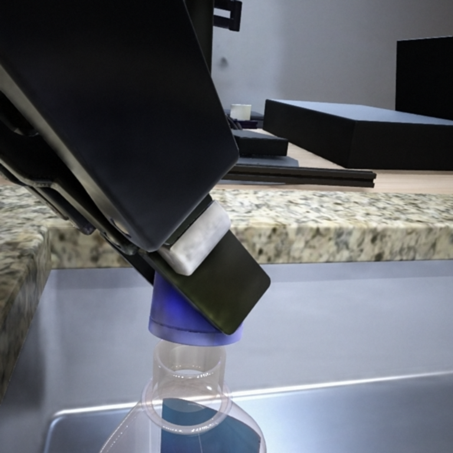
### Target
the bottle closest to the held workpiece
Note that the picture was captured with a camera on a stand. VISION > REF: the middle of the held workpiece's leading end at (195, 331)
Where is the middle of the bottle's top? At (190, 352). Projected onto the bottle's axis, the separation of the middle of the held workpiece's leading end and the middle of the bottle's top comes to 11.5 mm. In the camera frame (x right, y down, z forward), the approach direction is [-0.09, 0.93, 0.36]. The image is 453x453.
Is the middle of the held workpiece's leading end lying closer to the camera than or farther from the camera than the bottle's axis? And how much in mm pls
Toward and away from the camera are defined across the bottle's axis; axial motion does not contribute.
Closer, 4.0 mm
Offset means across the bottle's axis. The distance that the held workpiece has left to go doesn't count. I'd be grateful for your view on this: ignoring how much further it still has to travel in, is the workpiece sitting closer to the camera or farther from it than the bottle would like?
closer
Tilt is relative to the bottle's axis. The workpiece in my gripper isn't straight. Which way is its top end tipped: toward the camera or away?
Away from the camera.
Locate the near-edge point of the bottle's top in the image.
(188, 378)
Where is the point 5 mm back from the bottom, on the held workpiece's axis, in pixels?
(197, 316)
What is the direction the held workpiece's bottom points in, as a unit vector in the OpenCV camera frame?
[-0.11, 0.99, 0.01]
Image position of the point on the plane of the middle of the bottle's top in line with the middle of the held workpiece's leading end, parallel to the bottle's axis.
(193, 360)
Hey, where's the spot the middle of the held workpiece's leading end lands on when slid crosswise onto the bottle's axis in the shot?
(191, 324)
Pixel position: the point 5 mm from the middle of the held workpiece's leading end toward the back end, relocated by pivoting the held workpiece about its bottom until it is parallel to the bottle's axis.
(196, 318)
